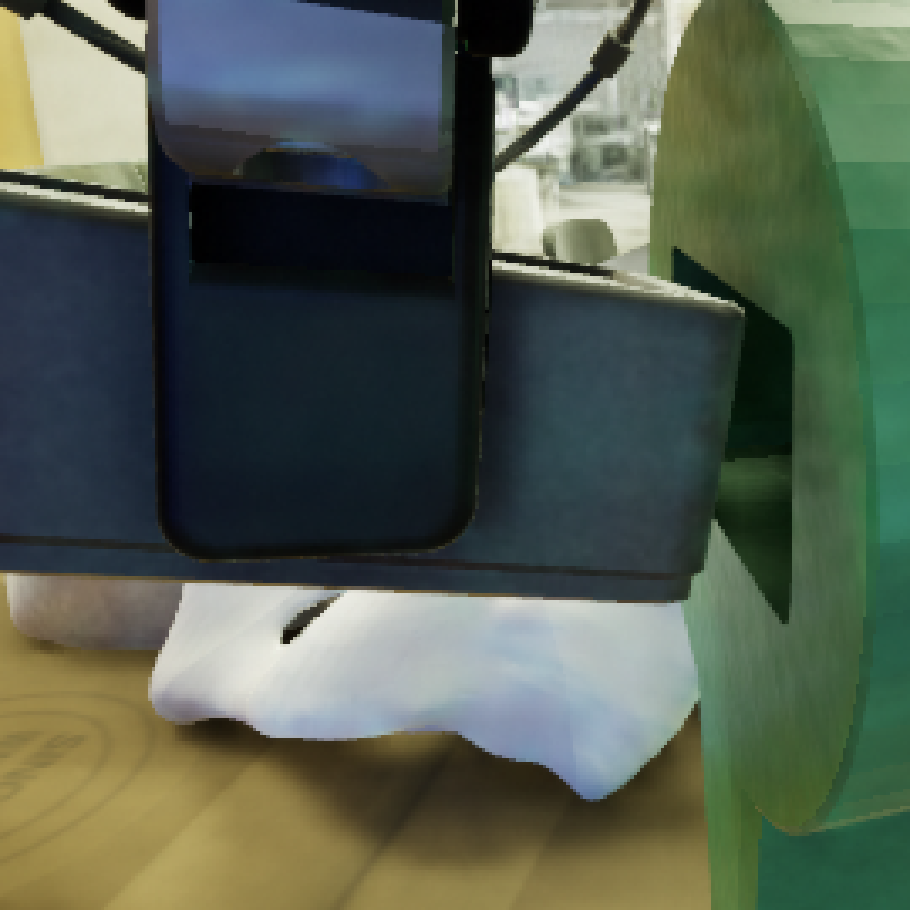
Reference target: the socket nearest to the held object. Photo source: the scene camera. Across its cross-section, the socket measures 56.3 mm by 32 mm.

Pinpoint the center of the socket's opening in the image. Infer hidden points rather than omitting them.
[721, 409]

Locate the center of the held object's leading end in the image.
[673, 409]

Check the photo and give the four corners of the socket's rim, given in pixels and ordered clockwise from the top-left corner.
[671, 244], [794, 331], [790, 638], [676, 458]

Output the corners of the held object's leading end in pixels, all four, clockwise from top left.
[650, 274], [757, 307], [707, 606], [618, 476]

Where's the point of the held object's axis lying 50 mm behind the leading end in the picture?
[154, 348]

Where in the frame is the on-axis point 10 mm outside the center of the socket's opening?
[638, 416]

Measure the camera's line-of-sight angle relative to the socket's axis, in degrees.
76.6°

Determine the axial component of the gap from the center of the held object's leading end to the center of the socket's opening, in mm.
7.2 mm

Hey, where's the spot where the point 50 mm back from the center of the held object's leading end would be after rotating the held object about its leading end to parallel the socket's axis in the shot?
[155, 452]

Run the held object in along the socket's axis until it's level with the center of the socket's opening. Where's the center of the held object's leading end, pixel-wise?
[735, 404]

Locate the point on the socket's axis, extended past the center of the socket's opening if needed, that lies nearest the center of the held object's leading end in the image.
[662, 414]

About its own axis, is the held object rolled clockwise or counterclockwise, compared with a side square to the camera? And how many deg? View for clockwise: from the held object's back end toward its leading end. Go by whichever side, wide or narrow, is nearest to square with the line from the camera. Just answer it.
Clockwise, 8.6°

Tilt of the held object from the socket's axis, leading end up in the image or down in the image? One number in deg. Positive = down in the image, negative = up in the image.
11.3

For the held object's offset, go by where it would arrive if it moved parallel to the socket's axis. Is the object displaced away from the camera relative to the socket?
No

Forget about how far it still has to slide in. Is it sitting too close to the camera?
Yes

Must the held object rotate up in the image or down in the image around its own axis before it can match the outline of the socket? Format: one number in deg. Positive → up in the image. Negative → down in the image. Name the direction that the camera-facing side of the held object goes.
-6.5

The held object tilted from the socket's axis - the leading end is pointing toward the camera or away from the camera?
Away

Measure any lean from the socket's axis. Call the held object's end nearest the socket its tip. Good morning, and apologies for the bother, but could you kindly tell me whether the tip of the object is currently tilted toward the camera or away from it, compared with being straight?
Away
